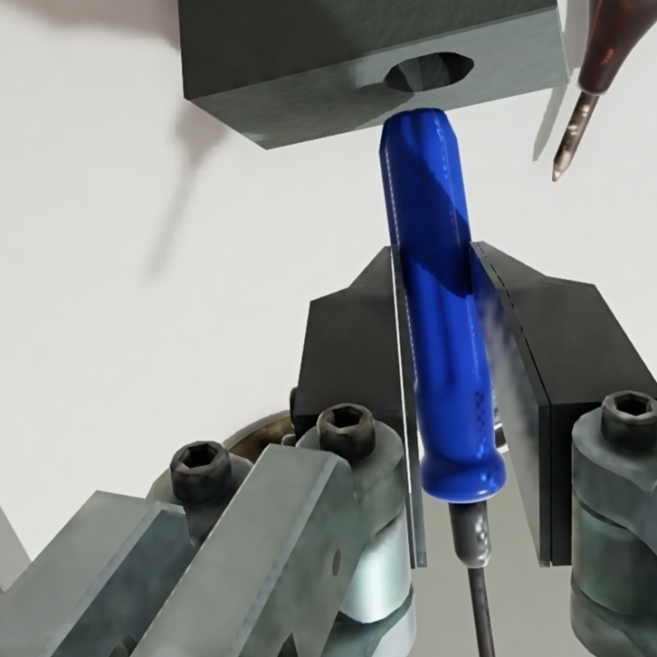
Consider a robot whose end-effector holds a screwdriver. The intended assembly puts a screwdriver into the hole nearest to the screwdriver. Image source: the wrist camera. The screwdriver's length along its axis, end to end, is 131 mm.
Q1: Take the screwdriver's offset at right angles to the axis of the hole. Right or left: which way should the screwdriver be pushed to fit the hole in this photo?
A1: It should be pushed to the right.

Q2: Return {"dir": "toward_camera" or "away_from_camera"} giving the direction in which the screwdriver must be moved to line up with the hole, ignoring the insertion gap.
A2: {"dir": "toward_camera"}

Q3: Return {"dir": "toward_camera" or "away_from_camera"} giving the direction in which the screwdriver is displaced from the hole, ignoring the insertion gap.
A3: {"dir": "away_from_camera"}

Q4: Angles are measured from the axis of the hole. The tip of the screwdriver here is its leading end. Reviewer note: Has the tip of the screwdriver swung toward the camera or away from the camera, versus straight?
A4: The tip has swung 11° toward the camera.

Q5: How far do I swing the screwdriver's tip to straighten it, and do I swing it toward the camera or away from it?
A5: 11°, away from the camera

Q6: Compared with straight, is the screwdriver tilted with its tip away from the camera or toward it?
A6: It's tilted with its tip toward the camera.
